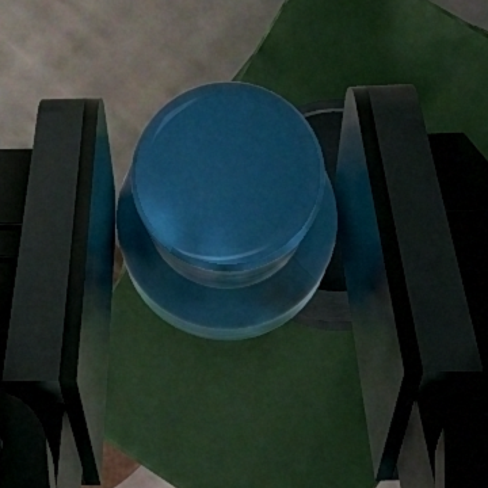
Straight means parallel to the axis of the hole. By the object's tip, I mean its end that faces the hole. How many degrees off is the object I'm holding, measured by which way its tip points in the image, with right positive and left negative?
-6°
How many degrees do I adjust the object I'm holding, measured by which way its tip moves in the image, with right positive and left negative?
6°
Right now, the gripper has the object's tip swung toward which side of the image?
Left
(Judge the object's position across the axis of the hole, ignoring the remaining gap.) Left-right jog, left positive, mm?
-15.3 mm
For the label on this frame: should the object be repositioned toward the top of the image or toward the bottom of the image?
Top
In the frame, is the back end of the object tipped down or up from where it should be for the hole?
up
